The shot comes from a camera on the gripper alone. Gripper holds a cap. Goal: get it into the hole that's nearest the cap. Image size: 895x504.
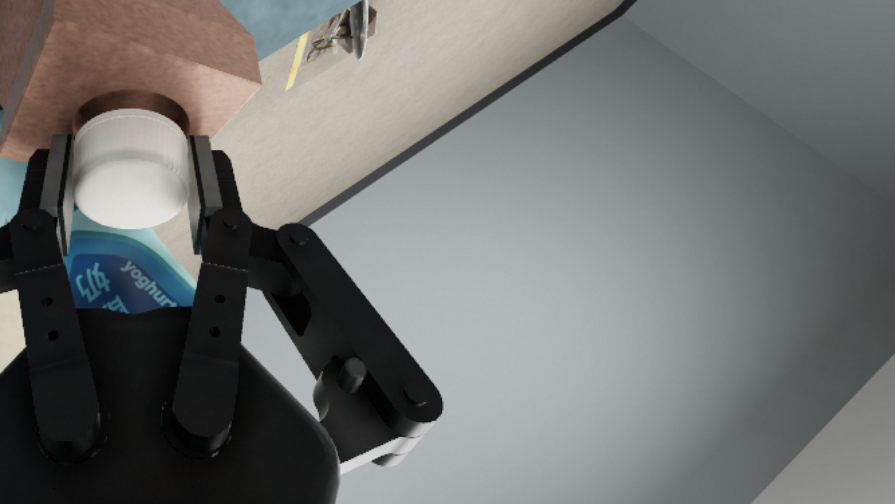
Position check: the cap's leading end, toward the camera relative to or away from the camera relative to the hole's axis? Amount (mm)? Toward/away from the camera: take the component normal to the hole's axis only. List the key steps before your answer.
Leading end at (131,150), hole at (131,128)
Gap along the axis ≈ 6.1 mm
Pushed straight in, it lands at (130,136)
Its miss has a component of 7.6 px away from the camera
Scale that way ≈ 1.7 px/mm
Offset = 7.6 / 1.7 = 4.5 mm
So: Away, 4.5 mm
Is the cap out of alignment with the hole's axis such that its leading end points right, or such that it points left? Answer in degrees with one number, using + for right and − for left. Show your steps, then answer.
Leading end at (131,150)
20 mm back along its center line: (131,194)
If it were straight, that would be at (131,199)
The difference has a component of 0.1 px left
At about 3.04 px/mm, that's 0.1 / 3.04 = 0.0 mm
Its back end leans asin(0.0 / 20) = 0° that way
So: 0
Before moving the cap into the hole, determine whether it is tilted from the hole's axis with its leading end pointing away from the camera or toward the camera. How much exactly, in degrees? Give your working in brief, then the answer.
If it were straight, the cap would be seen about 55° from end-on
It's seen about 47° from end-on
Its back end leans 55 - 47 = 8° toward the camera, so its leading end points away from the camera
So: Away, 8 deg
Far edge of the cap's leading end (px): (131,186)
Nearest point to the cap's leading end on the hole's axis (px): (131,142)
